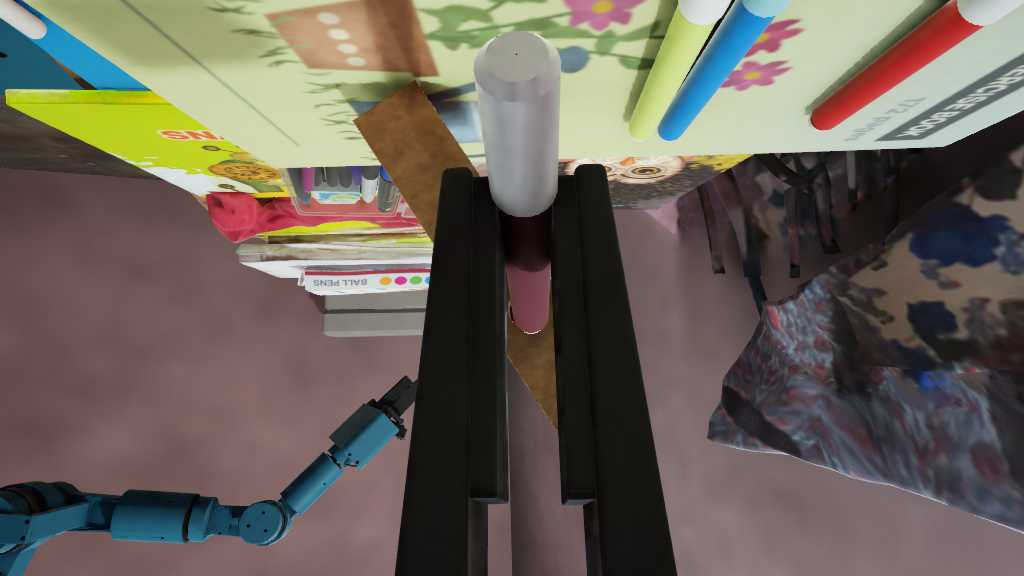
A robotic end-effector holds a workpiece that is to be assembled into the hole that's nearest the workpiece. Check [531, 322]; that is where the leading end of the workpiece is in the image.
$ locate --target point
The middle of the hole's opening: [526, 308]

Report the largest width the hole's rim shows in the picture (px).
39 px
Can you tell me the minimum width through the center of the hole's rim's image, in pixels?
38 px
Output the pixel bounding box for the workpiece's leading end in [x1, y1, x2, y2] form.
[517, 309, 544, 335]
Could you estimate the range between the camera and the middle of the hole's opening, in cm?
13.5 cm
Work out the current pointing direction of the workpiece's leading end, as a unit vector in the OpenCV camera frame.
[0.05, 0.35, 0.94]
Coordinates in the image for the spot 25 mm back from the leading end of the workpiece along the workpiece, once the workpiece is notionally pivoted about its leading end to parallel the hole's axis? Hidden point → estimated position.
[531, 318]
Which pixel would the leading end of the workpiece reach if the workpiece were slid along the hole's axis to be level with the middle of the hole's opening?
[531, 322]
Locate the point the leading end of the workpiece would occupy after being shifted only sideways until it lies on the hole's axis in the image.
[526, 308]
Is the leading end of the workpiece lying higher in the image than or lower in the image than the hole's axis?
lower
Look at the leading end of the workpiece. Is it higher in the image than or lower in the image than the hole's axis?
lower
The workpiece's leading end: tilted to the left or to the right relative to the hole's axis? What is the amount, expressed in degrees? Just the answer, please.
right, 1.0°
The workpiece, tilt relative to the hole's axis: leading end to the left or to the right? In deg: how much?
right, 1.0°
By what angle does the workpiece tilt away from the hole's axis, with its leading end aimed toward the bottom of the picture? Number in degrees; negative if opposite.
+14.9
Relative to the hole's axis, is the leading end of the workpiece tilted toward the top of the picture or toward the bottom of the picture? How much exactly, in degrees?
down, 14.9°
